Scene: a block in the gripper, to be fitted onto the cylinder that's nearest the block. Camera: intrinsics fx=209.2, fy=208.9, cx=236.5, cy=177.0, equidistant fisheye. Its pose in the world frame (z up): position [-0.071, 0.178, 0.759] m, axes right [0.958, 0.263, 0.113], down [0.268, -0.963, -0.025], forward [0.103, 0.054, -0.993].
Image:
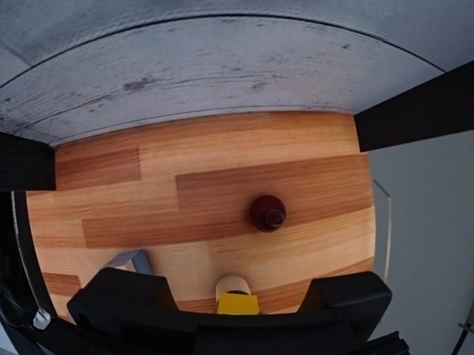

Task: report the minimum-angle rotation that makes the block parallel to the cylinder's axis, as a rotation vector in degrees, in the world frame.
[-1, 7, 0]
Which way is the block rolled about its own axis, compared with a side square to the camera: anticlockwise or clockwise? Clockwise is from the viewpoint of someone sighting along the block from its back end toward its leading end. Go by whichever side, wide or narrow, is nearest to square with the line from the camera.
Clockwise
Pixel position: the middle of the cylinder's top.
(235, 305)
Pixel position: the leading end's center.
(236, 308)
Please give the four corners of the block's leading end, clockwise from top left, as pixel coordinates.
(220, 292), (256, 295), (251, 323), (217, 320)
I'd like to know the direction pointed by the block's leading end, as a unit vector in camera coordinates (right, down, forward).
[0.00, 0.04, 1.00]
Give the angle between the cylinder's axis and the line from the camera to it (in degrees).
34
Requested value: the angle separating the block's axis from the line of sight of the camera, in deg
34
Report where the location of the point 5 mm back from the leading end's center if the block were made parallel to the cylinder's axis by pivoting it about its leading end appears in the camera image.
(237, 312)
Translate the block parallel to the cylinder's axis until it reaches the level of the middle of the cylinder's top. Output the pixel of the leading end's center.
(235, 304)
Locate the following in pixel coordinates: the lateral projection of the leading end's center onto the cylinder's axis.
(236, 309)
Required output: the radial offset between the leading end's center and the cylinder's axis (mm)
0.6
